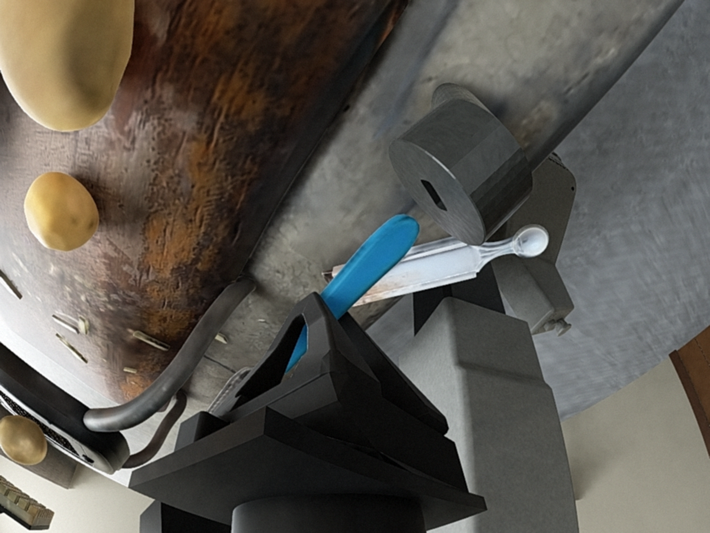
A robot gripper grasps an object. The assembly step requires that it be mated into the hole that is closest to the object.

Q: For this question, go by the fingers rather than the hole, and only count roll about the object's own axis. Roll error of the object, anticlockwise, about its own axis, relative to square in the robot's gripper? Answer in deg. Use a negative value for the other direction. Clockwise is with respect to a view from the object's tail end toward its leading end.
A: 1.8
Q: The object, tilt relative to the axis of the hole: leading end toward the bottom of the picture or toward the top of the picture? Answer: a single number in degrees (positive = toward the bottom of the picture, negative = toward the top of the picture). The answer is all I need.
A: -4.9
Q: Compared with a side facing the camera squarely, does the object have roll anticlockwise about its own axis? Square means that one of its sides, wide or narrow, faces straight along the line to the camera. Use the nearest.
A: no
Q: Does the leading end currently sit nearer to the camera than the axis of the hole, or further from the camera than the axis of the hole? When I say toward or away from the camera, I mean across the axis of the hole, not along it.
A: further
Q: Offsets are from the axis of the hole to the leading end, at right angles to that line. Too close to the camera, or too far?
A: Too far.
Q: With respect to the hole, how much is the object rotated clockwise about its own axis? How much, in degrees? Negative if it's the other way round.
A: -1.1
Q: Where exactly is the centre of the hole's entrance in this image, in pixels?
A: (434, 195)
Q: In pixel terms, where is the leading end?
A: (413, 218)
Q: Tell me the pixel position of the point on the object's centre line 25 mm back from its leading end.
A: (378, 256)
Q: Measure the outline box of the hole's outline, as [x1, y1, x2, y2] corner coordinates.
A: [420, 179, 447, 211]
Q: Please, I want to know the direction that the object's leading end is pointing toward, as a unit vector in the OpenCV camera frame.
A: [0.69, -0.73, 0.02]
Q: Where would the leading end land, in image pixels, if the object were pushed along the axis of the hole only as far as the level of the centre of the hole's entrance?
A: (432, 201)
